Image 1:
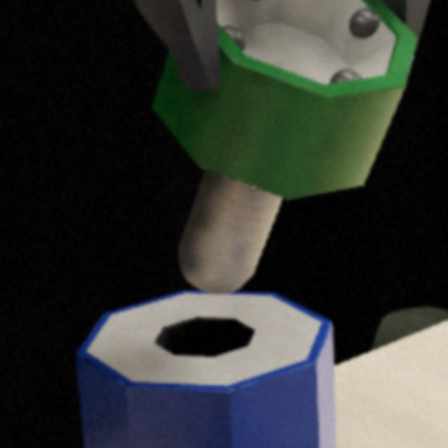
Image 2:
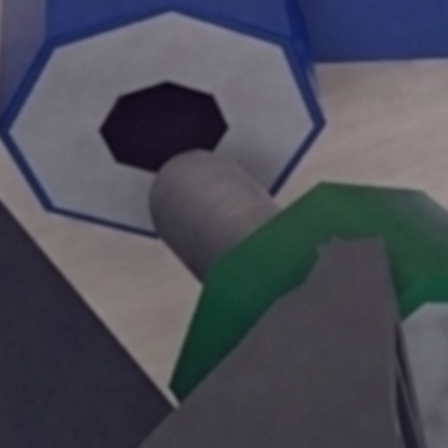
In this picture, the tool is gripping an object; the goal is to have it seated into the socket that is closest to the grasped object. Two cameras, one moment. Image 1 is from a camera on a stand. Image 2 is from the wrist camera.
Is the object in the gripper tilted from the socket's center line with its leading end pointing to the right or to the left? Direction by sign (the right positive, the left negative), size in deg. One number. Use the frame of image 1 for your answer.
-18
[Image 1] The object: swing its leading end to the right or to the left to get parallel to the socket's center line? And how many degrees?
18° right
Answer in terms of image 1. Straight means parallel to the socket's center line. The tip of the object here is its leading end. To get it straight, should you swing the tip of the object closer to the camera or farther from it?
closer
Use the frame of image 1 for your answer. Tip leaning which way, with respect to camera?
Away from the camera.
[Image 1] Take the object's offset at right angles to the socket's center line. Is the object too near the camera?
Yes
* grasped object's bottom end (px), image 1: (211, 272)
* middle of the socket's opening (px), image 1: (205, 336)
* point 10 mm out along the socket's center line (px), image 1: (201, 274)
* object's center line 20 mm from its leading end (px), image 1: (249, 168)
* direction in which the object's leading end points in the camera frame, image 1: [-0.26, 0.72, 0.64]
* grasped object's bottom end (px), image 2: (186, 188)
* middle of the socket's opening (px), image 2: (163, 129)
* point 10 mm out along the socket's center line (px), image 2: (168, 191)
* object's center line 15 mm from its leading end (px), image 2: (252, 256)
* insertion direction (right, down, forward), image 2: [-0.13, -0.59, 0.79]
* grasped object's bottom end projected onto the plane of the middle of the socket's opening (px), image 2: (180, 120)
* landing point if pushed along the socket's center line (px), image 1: (215, 340)
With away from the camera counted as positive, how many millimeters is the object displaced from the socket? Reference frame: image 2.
-1.1 mm
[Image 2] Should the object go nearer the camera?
No
